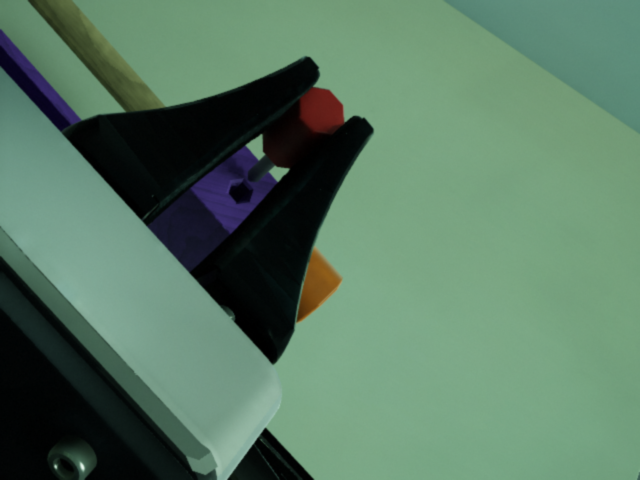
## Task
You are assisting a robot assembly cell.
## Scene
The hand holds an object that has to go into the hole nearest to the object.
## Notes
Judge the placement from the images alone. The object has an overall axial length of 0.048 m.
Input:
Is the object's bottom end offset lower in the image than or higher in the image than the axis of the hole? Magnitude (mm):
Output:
3.4 mm higher

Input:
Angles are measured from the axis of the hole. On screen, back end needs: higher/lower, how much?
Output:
Lower, 4.1°

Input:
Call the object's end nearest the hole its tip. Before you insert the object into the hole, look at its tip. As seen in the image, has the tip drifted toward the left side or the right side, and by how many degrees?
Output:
The left side, 4.1 degrees

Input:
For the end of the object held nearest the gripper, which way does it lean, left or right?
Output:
right

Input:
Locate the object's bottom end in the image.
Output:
(250, 178)

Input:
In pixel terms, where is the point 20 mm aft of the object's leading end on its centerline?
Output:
(278, 152)

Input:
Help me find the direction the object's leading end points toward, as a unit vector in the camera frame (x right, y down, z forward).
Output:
[-0.42, 0.30, 0.85]

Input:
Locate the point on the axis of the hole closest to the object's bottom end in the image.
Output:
(241, 189)
